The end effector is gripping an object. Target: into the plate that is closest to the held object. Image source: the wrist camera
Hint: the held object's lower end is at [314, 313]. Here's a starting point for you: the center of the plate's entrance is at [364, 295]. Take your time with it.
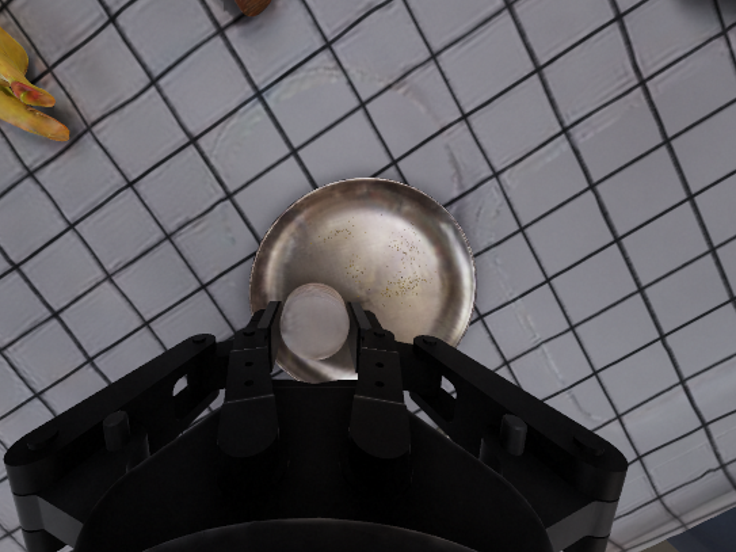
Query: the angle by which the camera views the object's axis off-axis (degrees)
23°
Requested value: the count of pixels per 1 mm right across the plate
1.7
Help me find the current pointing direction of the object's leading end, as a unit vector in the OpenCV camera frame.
[0.01, -0.19, 0.98]
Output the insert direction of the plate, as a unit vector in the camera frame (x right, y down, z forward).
[0.01, -0.15, 0.99]
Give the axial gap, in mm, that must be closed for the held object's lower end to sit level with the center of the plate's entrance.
3.2 mm
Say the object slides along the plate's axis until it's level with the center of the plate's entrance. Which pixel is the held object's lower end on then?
[314, 312]
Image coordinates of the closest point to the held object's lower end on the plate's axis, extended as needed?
[365, 296]
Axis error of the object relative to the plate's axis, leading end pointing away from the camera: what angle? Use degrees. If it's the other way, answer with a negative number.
-2
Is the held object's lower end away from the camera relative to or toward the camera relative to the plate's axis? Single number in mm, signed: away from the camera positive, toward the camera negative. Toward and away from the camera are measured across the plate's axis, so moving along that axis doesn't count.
2.0
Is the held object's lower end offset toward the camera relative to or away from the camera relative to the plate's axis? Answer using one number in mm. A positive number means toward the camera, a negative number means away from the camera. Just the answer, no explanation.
-2.0
